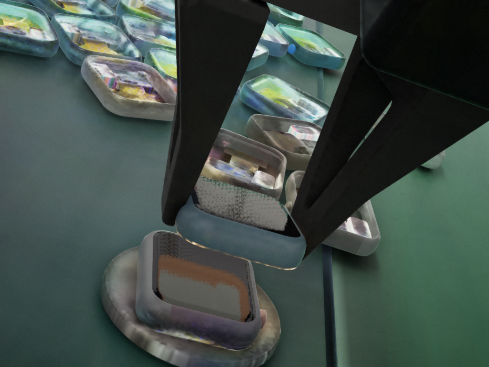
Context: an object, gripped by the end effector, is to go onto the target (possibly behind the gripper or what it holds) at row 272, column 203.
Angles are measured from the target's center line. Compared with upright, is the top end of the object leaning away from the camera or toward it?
away
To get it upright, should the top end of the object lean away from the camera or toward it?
toward
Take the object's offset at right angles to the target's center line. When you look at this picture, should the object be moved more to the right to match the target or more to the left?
left
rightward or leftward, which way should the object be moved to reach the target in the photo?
leftward
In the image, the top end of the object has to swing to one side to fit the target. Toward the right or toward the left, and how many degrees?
Toward the right, 3°
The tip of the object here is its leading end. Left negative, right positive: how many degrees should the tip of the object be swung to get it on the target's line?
-3°
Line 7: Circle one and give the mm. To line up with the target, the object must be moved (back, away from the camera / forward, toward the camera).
Forward, toward the camera, 1.6 mm
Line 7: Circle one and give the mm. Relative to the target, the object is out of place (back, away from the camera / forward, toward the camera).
Back, away from the camera, 1.6 mm
